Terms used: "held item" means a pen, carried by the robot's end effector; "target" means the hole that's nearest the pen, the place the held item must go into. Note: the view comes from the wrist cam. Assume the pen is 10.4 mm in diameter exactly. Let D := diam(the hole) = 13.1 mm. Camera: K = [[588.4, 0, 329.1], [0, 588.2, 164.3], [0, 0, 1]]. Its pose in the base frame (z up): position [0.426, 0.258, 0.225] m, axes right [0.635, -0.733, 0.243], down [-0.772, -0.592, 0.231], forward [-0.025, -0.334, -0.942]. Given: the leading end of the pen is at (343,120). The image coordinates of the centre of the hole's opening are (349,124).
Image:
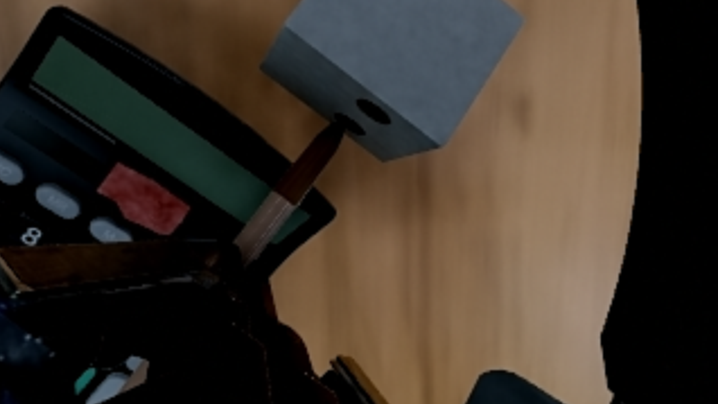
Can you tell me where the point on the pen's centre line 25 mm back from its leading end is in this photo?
(300,177)

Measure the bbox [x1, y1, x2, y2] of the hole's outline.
[334, 112, 365, 135]

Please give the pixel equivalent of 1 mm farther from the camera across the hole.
0.8

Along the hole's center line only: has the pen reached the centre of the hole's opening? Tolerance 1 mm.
Yes

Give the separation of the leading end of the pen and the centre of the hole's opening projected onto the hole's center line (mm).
0.8

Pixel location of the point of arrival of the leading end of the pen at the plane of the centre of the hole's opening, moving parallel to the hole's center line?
(345,118)

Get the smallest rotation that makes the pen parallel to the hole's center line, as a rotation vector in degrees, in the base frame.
[0, 4, 1]

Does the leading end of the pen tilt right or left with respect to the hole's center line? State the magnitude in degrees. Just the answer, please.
2.5° right

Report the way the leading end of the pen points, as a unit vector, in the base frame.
[0.98, -0.02, -0.18]

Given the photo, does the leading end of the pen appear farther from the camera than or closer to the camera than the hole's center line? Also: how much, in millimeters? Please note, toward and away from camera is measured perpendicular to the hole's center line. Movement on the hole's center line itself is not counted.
Unclear from this view: somewhere between 7.0 mm closer and 5.0 mm farther. A closer look or another angle would help.

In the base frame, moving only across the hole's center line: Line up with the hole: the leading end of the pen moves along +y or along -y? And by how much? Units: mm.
3.2 mm -y
